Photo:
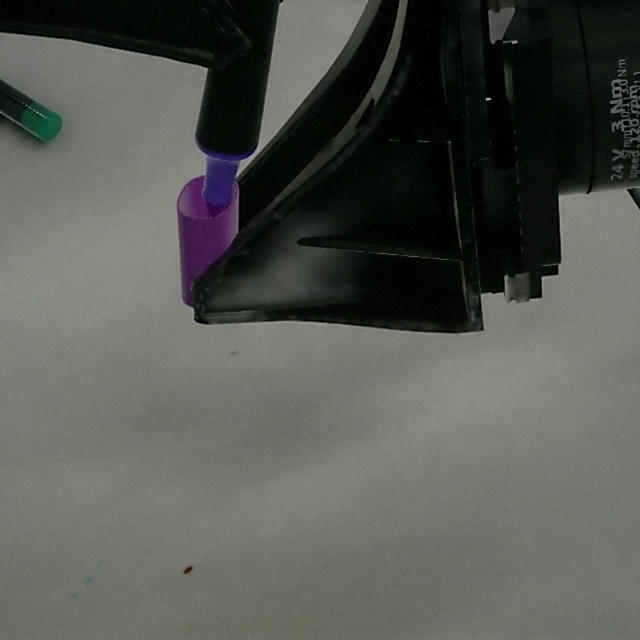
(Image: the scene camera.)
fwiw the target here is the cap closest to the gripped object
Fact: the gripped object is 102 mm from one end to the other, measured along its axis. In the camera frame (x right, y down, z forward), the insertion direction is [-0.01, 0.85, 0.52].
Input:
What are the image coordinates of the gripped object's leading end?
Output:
(213, 218)

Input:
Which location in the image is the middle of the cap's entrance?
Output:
(207, 196)

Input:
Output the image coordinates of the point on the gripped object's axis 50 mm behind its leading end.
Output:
(241, 54)

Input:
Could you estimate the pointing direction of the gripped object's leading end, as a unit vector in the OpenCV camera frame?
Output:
[-0.18, 0.82, 0.55]

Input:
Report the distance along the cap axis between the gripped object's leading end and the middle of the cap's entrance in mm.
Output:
2 mm

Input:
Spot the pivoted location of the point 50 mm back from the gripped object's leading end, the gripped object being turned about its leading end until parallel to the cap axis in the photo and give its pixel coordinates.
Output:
(208, 47)

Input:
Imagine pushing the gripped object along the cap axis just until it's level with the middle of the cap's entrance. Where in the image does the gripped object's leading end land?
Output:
(213, 225)

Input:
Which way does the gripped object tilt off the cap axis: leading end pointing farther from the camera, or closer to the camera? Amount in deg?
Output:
Farther, 3°

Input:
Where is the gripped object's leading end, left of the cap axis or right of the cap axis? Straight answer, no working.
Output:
Right

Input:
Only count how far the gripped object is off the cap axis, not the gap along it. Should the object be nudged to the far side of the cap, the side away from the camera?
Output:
Yes

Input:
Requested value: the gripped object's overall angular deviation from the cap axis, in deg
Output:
10°
